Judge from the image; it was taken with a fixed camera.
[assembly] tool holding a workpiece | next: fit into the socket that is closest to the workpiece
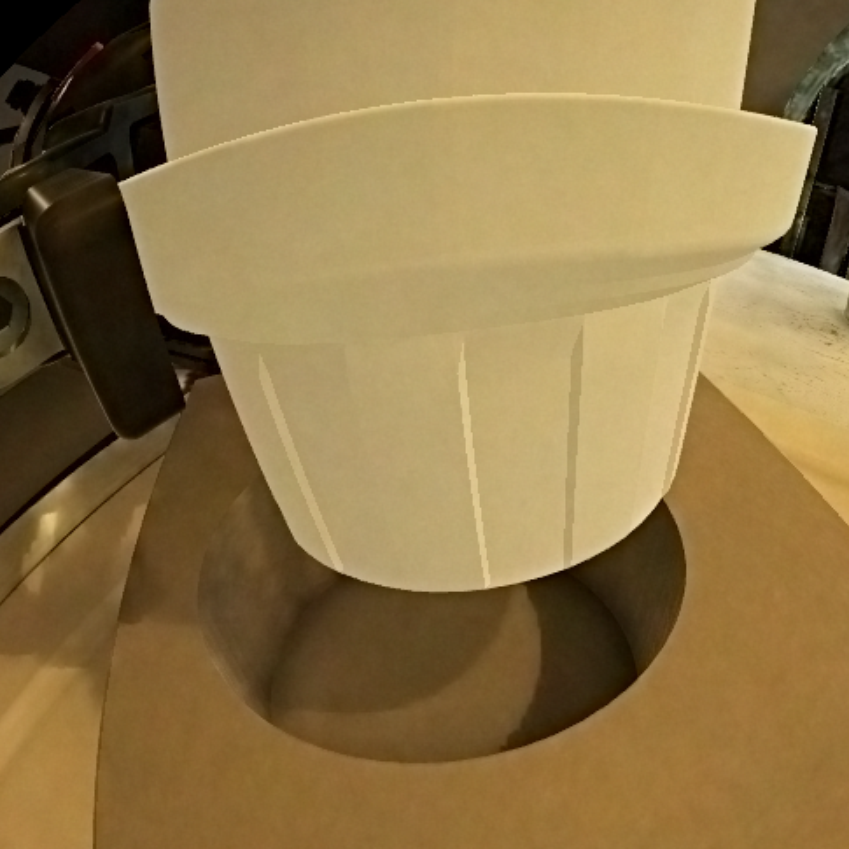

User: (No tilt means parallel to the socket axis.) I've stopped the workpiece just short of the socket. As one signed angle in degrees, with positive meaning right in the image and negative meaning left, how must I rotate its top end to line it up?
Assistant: 5°
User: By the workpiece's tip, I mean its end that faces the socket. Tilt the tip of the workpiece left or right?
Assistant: Left
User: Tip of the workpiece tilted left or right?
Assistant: Right
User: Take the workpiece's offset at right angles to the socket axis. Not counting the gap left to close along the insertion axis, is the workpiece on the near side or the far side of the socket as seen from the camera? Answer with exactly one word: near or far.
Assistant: far
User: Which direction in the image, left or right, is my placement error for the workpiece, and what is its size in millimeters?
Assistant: Right, 5.5 mm
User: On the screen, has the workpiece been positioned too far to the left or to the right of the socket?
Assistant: It has been positioned too far to the right.
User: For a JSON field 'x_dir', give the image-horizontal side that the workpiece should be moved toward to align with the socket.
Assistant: left
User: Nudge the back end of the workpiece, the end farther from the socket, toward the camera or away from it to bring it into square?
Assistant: Away from it
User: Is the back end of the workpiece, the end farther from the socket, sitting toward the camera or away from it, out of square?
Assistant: Toward the camera
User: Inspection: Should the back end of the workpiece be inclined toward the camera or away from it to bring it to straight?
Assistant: The back end should be inclined 2° away from the camera.
